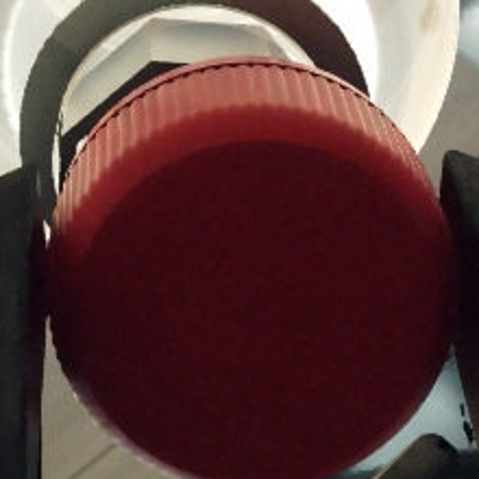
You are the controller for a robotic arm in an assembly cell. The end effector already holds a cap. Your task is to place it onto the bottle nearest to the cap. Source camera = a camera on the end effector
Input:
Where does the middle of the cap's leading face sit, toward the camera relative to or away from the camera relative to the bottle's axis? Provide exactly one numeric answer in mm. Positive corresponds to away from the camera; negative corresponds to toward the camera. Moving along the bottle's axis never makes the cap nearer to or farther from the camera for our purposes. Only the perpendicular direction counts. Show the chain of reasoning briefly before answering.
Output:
Leading end at (242, 244), bottle at (198, 201)
Gap along the axis ≈ 6.7 mm
Pushed straight on, it lands at (239, 213)
Its miss has a component of 15.4 px away from the camera
Scale that way ≈ 11.04 px/mm
Offset = 15.4 / 11.04 = 1.4 mm
Answer: 1.4

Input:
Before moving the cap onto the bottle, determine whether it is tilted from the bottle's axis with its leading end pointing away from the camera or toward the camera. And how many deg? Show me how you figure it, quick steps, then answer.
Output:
If it were straight, the cap would be seen about 23° from end-on
It's seen about 19° from end-on
Its tail end leans 23 - 19 = 4° toward the camera, so its leading end points away from the camera
Answer: Away, 4°

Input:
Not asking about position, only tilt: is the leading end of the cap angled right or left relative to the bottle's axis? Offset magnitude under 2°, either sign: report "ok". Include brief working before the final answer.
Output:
Leading end at (242, 244)
10 mm back along its center line: (249, 286)
If it were straight, that would be at (247, 295)
The difference has a component of 2.8 px right
At about 13.33 px/mm, that's 2.8 / 13.33 = 0.2 mm
Its tail end leans asin(0.2 / 10) = 1° that way, so its leading end points left
Answer: ok

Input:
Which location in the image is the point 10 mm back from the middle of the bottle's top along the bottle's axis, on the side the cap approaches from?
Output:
(200, 247)

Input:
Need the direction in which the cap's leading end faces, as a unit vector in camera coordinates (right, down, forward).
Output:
[0.01, -0.39, 0.92]

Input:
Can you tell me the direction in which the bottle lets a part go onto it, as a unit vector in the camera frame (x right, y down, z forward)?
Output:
[0.02, -0.46, 0.89]
